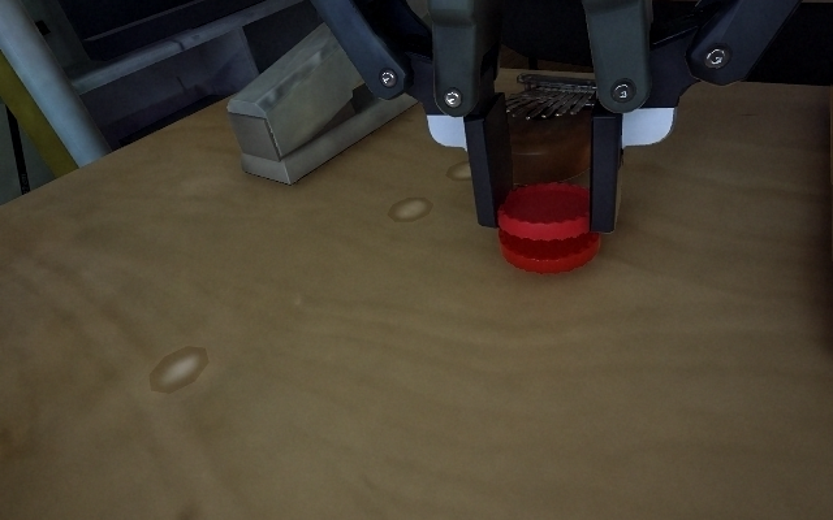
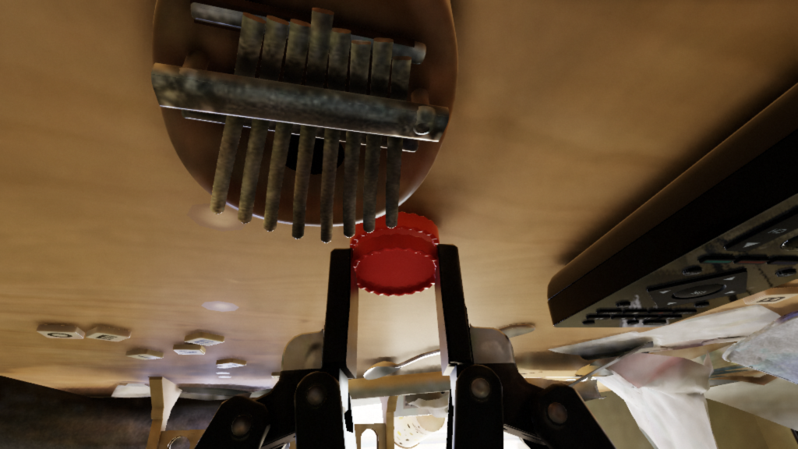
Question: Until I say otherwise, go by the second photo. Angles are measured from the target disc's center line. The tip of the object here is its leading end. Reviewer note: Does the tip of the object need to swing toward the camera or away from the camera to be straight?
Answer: The tip needs to swing 9° toward the camera.
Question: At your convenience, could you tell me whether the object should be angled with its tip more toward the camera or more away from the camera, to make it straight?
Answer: Toward
